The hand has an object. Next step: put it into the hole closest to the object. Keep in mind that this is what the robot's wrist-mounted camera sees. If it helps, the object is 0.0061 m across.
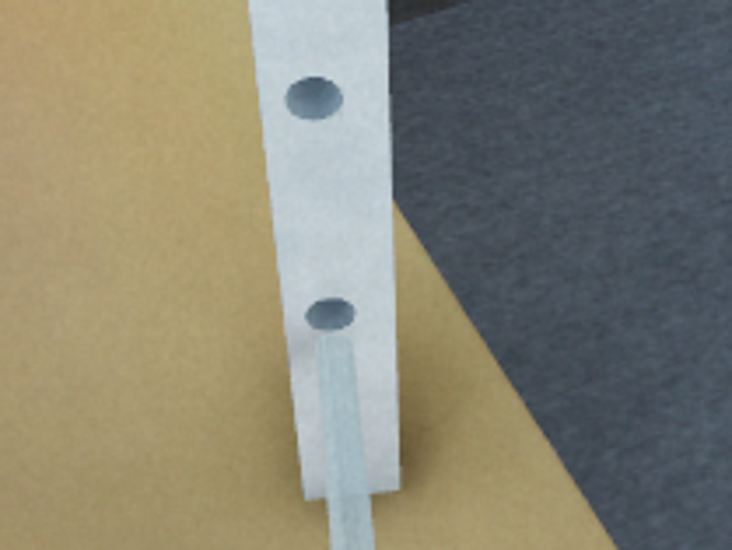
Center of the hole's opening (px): [330, 315]
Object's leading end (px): [334, 346]
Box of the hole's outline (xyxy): [304, 298, 355, 331]
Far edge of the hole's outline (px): [331, 331]
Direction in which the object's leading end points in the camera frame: [-0.16, -0.70, 0.69]
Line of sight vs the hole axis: 49.7°
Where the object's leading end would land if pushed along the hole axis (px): [332, 329]
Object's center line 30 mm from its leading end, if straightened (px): [347, 504]

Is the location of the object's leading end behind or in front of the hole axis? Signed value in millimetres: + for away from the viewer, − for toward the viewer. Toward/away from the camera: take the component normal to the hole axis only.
3.6

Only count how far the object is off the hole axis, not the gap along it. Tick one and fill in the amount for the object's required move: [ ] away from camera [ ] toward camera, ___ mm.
Toward camera, 3.6 mm
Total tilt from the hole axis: 1.4°
